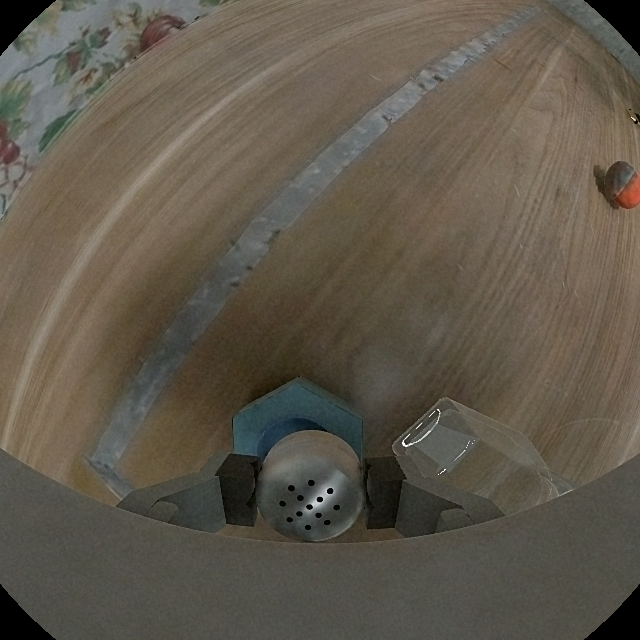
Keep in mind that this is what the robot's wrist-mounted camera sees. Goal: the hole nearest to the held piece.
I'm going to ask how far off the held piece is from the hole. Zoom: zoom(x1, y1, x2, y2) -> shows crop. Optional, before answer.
zoom(210, 350, 430, 570)
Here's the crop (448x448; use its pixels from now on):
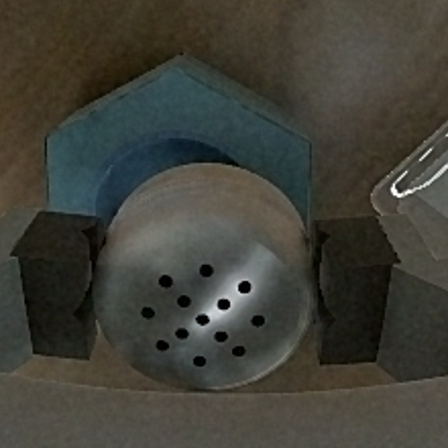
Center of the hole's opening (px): (176, 215)
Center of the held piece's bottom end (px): (207, 256)
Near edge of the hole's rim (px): (185, 138)
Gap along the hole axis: 25 mm
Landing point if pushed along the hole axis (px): (210, 204)

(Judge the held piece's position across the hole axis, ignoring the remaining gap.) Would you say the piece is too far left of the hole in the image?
No

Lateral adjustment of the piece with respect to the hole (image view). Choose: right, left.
Left

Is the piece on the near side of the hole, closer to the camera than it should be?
Yes

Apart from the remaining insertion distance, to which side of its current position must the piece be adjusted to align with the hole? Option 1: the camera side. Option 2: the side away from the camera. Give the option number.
2

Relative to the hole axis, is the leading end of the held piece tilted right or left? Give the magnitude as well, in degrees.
1° right

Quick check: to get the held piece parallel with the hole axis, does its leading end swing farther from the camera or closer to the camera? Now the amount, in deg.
4° closer
